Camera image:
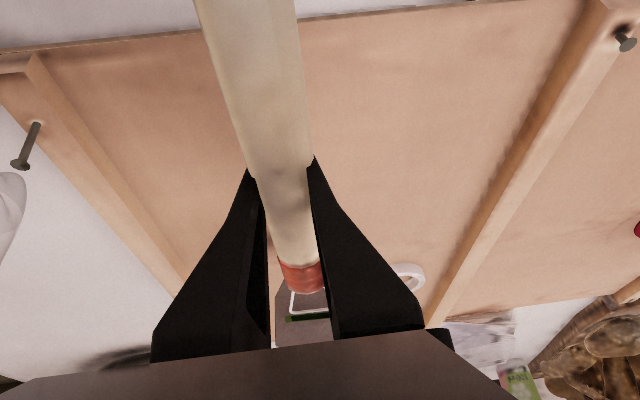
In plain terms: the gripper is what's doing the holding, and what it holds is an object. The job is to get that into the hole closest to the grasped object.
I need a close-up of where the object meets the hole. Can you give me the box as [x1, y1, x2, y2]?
[270, 230, 380, 340]
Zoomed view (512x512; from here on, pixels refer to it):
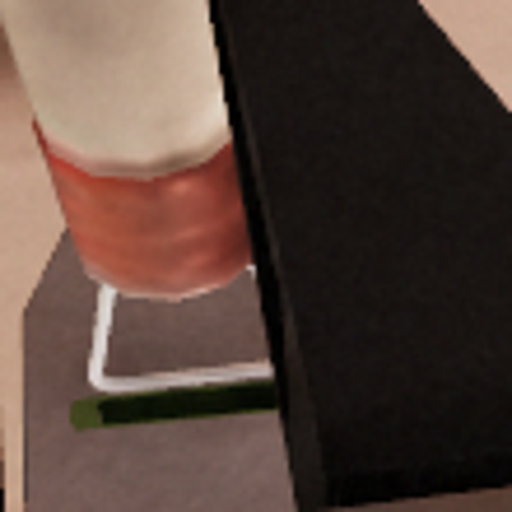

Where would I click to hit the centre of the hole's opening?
(214, 401)

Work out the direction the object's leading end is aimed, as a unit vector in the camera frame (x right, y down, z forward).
[0.06, 0.57, 0.82]

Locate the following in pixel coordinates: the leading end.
(207, 377)

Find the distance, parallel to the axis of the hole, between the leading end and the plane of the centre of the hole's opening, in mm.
8.2 mm

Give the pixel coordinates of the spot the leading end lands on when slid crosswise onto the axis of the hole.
(210, 382)

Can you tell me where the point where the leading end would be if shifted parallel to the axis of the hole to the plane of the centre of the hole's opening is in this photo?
(210, 396)
